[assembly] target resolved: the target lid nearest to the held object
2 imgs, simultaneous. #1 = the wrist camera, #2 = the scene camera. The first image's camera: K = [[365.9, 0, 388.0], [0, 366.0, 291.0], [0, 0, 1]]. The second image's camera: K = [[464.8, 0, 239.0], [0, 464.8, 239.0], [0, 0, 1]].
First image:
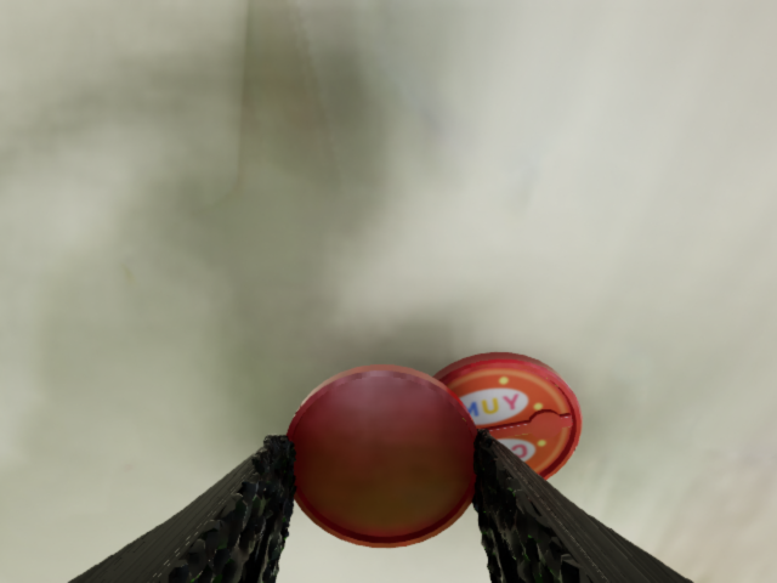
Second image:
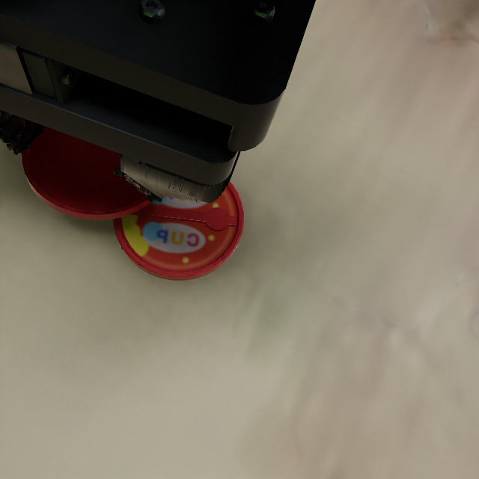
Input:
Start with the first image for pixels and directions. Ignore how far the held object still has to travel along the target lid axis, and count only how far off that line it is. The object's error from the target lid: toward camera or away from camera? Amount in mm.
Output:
Toward camera, 9.0 mm.
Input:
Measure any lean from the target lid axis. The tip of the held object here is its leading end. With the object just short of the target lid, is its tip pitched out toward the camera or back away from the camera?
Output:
Back away from the camera
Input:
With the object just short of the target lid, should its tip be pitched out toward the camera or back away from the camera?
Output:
Out toward the camera
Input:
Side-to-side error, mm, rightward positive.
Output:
-31.3 mm
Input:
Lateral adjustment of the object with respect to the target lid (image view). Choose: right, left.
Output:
Right
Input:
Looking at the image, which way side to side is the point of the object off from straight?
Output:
Left
